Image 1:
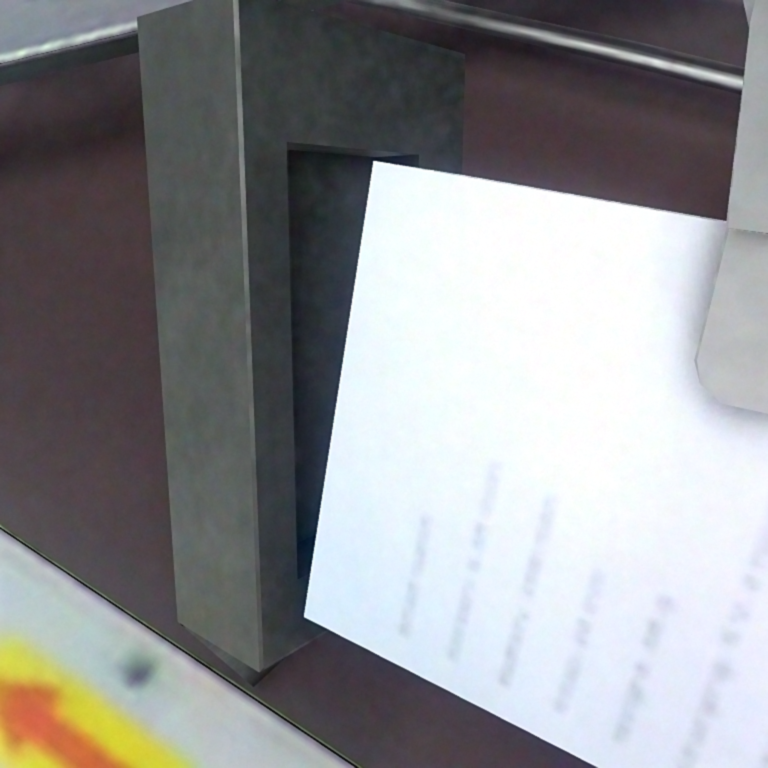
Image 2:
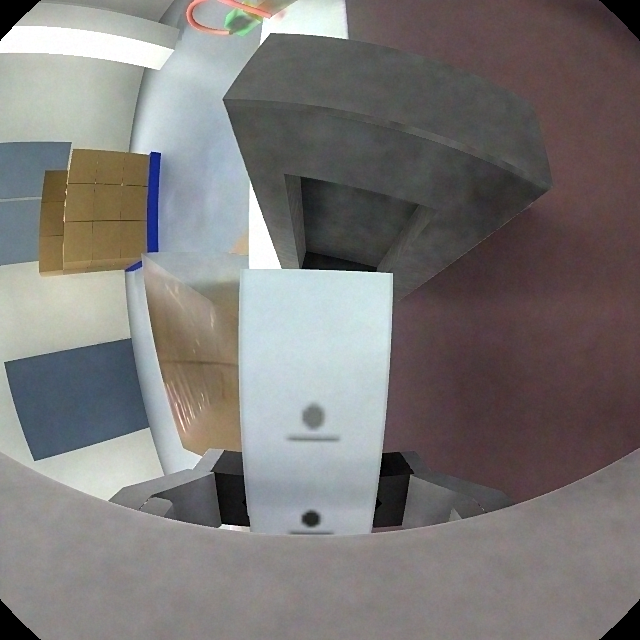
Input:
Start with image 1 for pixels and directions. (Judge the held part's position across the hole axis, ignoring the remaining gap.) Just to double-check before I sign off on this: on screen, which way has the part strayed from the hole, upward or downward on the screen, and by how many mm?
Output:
Downward, 4.7 mm
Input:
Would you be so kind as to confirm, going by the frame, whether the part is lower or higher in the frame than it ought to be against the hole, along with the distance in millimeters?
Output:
Lower, 4.7 mm
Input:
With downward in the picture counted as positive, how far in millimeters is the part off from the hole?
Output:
+4.7 mm
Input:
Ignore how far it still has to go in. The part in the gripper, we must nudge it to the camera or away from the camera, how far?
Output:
Away from the camera, 6.8 mm.
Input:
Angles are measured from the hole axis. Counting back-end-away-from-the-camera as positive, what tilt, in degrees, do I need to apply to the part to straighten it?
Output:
-14 degrees
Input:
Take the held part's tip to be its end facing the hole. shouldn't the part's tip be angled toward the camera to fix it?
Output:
no
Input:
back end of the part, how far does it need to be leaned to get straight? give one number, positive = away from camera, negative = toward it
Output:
-14°
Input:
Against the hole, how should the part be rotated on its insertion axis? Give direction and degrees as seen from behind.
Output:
Anticlockwise 2°
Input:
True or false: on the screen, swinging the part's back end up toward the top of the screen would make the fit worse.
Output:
False
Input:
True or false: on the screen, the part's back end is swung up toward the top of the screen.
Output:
False
